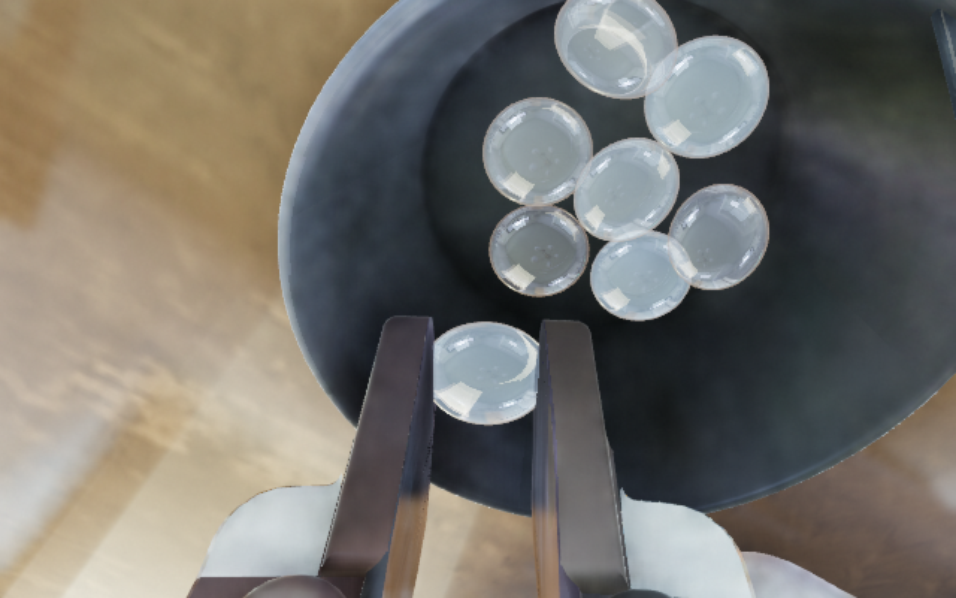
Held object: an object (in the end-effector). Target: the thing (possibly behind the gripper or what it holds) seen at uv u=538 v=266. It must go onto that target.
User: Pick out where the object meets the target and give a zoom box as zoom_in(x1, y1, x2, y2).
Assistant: zoom_in(340, 150, 640, 450)
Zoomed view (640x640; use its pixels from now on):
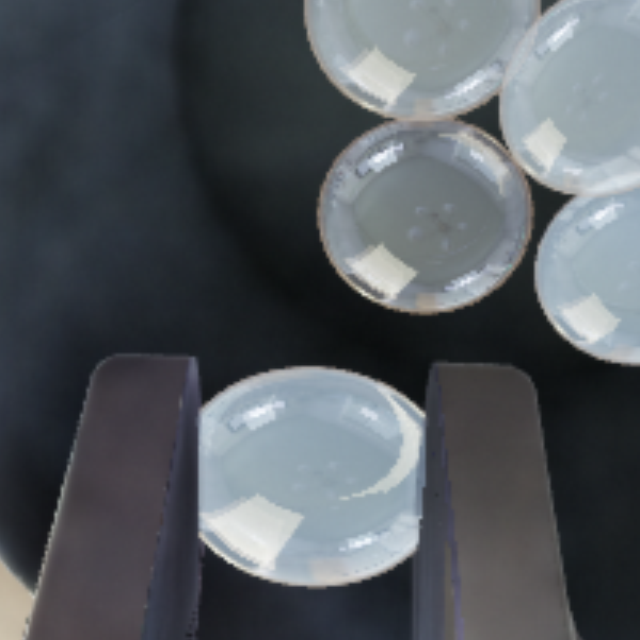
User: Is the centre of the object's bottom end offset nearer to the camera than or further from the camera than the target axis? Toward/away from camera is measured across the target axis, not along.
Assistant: further
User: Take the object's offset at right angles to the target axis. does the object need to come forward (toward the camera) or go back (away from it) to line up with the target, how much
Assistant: forward, 3.2 mm
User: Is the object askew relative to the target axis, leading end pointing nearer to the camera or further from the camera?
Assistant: nearer
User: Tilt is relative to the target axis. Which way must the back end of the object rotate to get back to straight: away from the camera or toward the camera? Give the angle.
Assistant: Toward the camera, 8.2°
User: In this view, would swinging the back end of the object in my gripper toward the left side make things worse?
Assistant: No
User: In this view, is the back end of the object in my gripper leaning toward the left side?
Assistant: No
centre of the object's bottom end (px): x=314, y=443
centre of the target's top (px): x=423, y=248
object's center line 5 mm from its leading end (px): x=311, y=496
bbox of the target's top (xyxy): [358, 189, 491, 303]
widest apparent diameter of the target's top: 133 px
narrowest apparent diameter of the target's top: 114 px
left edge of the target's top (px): x=357, y=243
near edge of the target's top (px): x=429, y=189
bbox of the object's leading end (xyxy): [190, 352, 439, 523]
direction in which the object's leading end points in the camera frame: [0.05, -0.66, 0.75]
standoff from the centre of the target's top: 24.1 mm
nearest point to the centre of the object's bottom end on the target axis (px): x=419, y=416
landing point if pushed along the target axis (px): x=336, y=273
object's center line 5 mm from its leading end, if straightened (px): x=307, y=488
